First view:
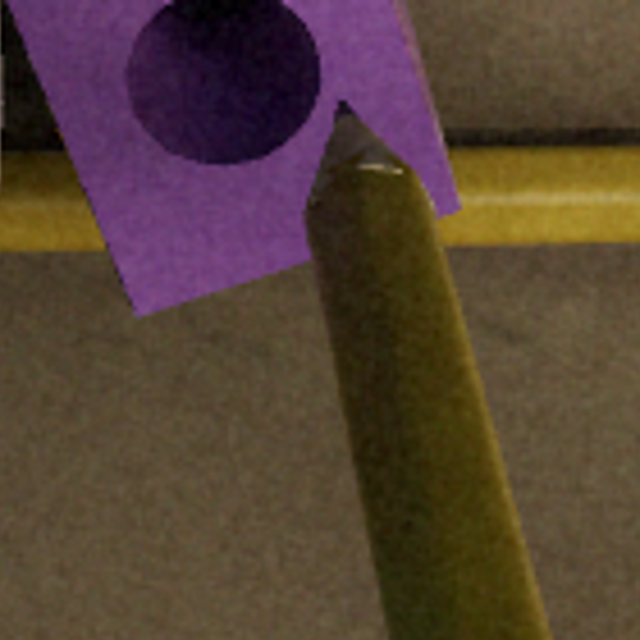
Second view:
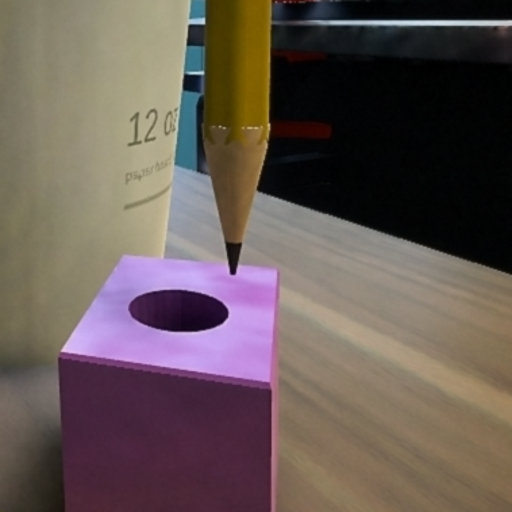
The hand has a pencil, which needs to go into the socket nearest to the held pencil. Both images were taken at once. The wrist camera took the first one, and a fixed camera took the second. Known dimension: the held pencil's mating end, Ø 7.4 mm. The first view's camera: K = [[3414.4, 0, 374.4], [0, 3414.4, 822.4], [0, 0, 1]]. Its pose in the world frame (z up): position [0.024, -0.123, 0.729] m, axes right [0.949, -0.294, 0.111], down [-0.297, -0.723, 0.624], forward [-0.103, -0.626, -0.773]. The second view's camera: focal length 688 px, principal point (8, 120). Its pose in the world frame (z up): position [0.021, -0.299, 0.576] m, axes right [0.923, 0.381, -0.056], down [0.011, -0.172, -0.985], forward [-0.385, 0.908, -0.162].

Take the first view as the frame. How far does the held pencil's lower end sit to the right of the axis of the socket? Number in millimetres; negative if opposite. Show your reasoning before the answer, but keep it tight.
Leading end at (342, 104), socket at (224, 77)
Gap along the axis ≈ 5.7 mm
Pushed straight in, it lands at (332, 61)
Its miss has a component of 109.7 px to the right
Scale that way ≈ 16.35 px/mm
Offset = 109.7 / 16.35 = 6.7 mm
So: 6.7
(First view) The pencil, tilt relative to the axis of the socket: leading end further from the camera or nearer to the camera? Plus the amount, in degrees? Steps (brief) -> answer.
If it were straight, the pencil would be seen about 28° from end-on
It's seen about 23° from end-on
Its tail end leans 28 - 23 = 5° nearer to the camera, so its leading end points further from the camera
So: Further, 5°
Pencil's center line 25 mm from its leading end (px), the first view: (385, 286)
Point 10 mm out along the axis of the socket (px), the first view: (237, 154)
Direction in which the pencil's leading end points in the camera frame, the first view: [-0.10, -0.57, 0.82]
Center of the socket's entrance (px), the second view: (177, 309)
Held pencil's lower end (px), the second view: (232, 274)
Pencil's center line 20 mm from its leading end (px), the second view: (235, 102)
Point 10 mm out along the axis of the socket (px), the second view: (176, 231)
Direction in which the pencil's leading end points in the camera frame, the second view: [0.02, 0.99, 0.10]
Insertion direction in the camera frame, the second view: [0.06, 0.99, 0.16]
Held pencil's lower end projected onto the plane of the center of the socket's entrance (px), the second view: (233, 320)
